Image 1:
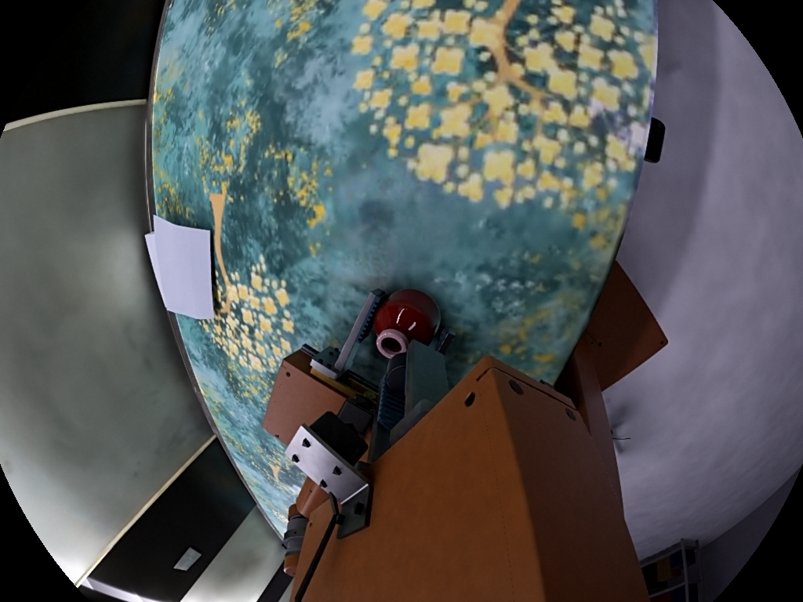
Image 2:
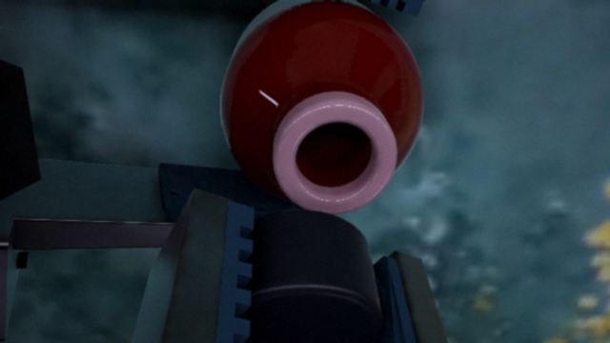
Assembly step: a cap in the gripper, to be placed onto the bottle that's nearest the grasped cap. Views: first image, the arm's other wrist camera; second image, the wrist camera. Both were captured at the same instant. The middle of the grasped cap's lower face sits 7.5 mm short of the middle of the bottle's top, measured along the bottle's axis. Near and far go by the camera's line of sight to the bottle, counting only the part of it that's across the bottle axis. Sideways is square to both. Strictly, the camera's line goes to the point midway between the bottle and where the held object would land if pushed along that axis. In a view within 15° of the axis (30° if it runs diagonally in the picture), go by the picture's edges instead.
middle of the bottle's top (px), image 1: (391,347)
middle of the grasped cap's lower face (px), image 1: (407,367)
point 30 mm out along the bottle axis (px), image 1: (373,373)
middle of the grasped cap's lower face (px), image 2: (294,260)
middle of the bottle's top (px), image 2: (335,162)
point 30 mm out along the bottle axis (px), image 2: (366,279)
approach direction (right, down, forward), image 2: [-0.06, -0.46, 0.89]
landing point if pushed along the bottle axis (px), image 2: (293,235)
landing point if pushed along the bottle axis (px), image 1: (411,360)

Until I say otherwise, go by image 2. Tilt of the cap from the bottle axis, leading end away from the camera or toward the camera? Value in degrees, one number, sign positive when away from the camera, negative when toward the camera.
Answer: -14

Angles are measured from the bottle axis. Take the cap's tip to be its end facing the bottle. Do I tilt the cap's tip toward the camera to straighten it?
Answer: No.

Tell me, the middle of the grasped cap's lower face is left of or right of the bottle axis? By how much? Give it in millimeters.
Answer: left, 9.3 mm

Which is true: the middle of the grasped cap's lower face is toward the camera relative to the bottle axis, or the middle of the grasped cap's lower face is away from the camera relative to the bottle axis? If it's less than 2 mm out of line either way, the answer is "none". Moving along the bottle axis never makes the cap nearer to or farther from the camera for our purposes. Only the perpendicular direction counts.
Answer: away

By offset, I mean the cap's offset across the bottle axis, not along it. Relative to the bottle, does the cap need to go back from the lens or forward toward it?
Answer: Forward toward the lens, 13.7 mm.

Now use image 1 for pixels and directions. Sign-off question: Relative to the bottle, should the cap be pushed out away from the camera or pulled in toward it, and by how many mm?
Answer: In toward the camera, 1.7 mm
